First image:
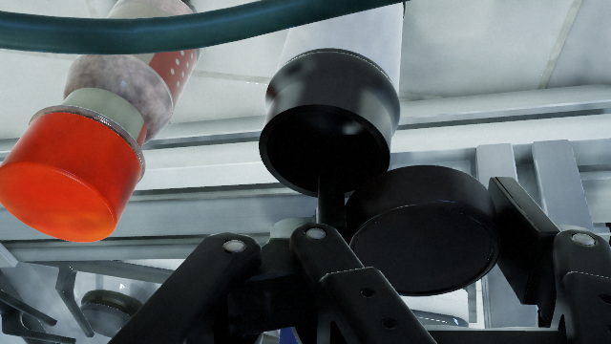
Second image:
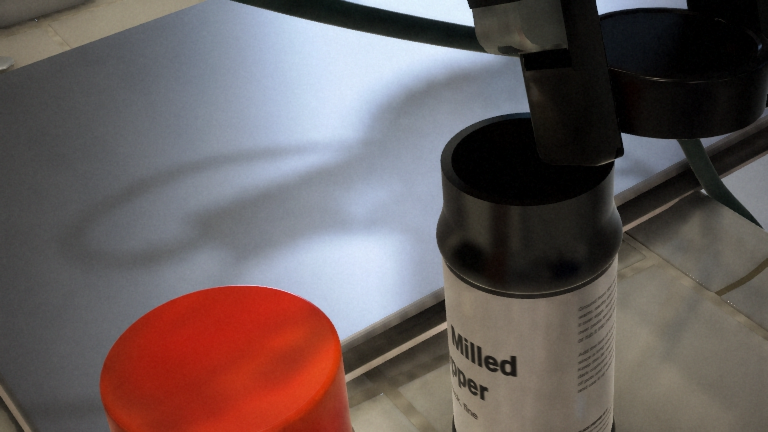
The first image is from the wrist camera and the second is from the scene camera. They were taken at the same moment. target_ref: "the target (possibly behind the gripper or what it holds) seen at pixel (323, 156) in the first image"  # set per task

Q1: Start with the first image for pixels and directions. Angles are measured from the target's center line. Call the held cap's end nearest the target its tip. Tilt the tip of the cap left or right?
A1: Right

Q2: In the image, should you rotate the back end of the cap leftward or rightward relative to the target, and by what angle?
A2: Leftward, 6°

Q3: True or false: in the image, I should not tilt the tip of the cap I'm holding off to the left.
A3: True

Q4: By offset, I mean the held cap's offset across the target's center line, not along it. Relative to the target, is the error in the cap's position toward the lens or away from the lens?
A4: Away from the lens

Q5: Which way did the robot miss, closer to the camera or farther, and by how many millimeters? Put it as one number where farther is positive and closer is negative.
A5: +13.3 mm

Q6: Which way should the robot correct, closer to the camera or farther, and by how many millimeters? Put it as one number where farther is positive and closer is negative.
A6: -13.3 mm

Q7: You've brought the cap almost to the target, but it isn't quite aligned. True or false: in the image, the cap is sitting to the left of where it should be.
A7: False

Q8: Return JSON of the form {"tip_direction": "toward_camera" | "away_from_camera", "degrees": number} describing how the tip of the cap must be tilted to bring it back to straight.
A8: {"tip_direction": "toward_camera", "degrees": 3}

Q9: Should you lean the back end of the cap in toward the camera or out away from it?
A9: away
